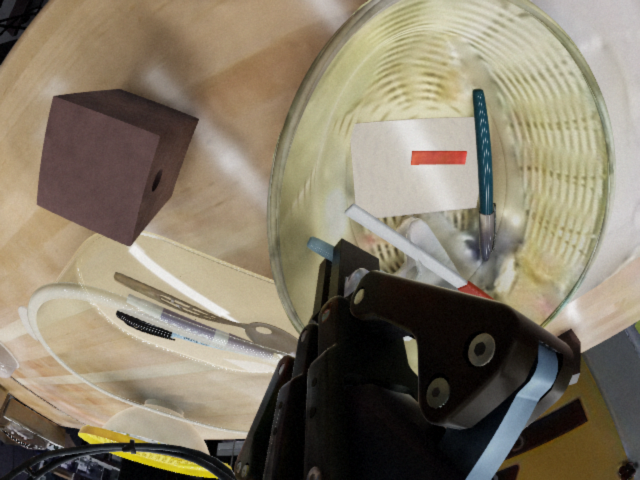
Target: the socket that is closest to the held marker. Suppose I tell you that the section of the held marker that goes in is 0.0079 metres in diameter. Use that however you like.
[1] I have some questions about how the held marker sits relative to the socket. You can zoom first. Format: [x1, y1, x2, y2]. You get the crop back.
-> [110, 80, 370, 340]
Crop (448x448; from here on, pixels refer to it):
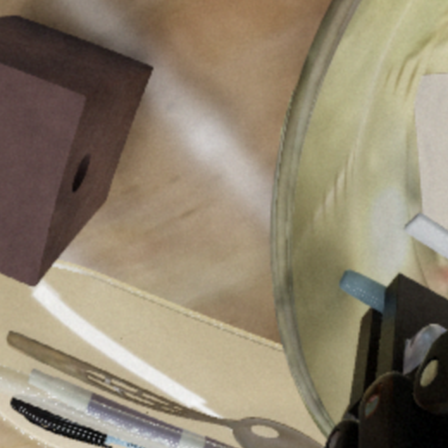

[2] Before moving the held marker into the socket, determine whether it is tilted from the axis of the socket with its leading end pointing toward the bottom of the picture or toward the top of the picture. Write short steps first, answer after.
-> Leading end at (341, 276)
10 mm back along its center line: (374, 294)
If it were straight, that would be at (375, 290)
The difference has a component of 4.4 px toward the bottom of the picture
At about 3.75 px/mm, that's 4.4 / 3.75 = 1.2 mm
Its rear end leans asin(1.2 / 10) = 7° that way, so its leading end points toward the top of the picture
Final answer: Up

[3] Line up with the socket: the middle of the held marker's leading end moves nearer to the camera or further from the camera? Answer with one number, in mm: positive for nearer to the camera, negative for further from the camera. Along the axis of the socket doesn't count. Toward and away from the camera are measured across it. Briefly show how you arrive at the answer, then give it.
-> Leading end at (341, 276), socket at (81, 172)
Gap along the axis ≈ 71.4 mm
Pushed straight in, it lands at (84, 173)
Its miss has a component of 2.6 px further from the camera
Scale that way ≈ 0.88 px/mm
Offset = 2.6 / 0.88 = 3.0 mm
Final answer: +3.0

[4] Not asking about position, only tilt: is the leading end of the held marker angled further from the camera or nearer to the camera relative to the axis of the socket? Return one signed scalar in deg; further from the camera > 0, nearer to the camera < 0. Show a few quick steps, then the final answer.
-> If it were straight, the held marker would be seen about 106° from end-on
It's seen about 100° from end-on
Its rear end leans 106 - 100 = 6° nearer to the camera, so its leading end points further from the camera
Final answer: +6

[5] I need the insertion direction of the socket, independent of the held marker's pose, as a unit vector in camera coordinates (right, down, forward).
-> [-0.88, -0.36, -0.31]

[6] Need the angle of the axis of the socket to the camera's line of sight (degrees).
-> 77°

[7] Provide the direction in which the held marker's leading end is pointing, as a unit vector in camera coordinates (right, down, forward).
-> [-0.86, -0.47, -0.20]
